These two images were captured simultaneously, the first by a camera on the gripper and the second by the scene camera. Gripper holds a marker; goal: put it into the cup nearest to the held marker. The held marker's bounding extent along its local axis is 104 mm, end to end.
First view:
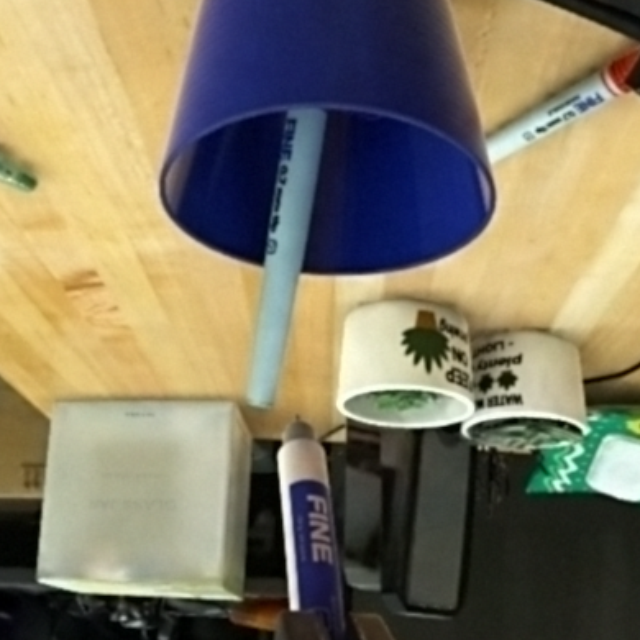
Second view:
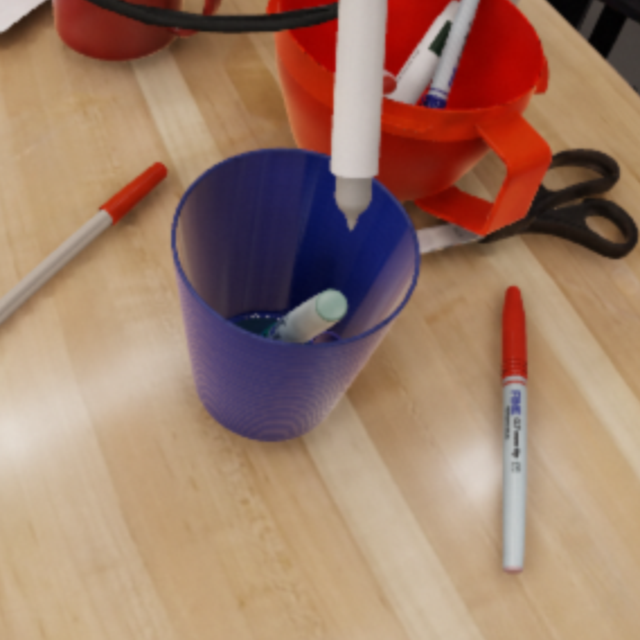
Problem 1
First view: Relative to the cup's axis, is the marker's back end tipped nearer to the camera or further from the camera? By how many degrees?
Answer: nearer, 31.6 degrees

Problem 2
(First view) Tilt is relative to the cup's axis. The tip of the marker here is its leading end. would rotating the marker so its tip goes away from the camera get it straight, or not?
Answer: no

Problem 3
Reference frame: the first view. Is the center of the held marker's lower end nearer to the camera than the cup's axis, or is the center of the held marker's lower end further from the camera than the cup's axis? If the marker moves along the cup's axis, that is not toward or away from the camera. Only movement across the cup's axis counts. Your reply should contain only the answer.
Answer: further

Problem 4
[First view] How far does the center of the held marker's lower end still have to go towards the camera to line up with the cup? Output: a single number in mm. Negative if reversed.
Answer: 32.4

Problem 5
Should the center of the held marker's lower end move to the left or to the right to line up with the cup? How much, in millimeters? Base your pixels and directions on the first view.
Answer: right, 6.2 mm
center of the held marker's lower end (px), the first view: (297,415)
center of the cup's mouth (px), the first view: (327,204)
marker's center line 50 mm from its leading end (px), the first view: (312,566)
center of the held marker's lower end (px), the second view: (351,229)
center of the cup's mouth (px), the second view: (298,237)
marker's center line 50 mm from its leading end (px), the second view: (360,28)
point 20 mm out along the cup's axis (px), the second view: (307,196)
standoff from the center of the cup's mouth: 44.7 mm
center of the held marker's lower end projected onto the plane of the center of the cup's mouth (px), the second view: (321,324)
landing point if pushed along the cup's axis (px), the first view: (302,262)

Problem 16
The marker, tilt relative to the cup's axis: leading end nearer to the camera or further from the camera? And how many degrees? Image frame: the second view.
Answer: nearer, 29.8 degrees

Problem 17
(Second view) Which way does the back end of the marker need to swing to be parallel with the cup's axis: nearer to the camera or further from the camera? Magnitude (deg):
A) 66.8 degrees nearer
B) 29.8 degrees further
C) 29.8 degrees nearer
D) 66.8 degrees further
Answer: C
